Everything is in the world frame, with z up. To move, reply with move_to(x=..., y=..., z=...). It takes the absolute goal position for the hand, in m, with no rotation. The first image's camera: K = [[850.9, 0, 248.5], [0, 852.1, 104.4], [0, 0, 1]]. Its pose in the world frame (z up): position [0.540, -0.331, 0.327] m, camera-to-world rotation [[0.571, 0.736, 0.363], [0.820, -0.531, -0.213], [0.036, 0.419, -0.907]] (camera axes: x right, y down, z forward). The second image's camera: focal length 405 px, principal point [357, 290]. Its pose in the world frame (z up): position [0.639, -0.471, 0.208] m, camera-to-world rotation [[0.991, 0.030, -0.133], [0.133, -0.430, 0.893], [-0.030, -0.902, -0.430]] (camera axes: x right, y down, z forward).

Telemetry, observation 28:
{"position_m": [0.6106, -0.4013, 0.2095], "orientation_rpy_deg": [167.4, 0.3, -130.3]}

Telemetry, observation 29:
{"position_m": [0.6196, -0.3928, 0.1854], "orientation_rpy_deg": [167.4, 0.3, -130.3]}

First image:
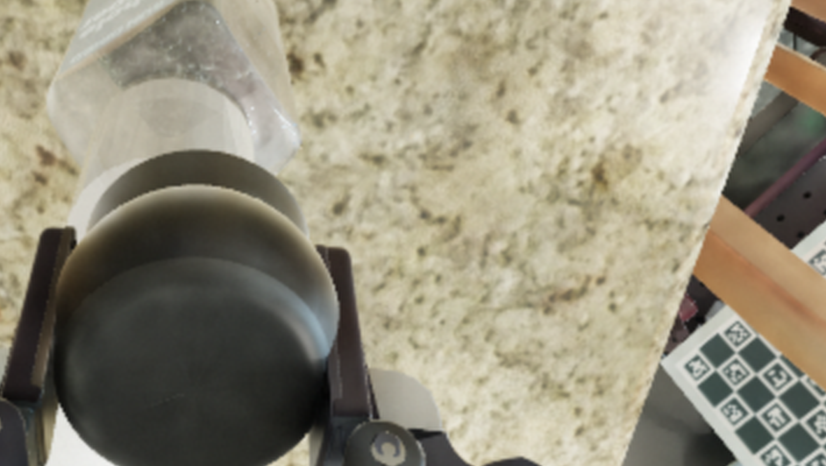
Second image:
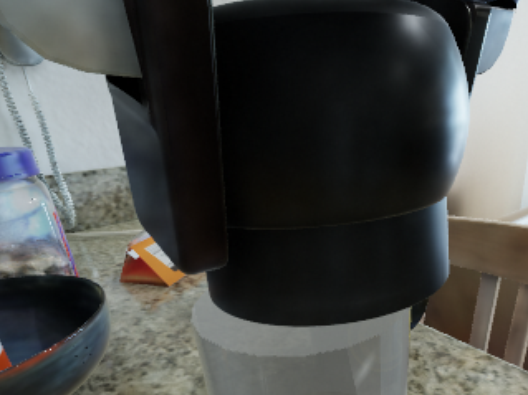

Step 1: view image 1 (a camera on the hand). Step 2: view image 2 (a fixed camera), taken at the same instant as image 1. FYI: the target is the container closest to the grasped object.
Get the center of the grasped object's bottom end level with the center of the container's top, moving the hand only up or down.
move_to(x=0.6196, y=-0.3928, z=0.1826)
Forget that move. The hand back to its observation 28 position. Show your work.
Now at [0.6196, -0.3928, 0.1854]
Move by [-0.0090, -0.0085, 0.0241]
x: 0.6196 - 0.0090 = 0.6106
y: -0.3928 - 0.0085 = -0.4013
z: 0.1854 + 0.0241 = 0.2095
So: move_to(x=0.6106, y=-0.4013, z=0.2095)
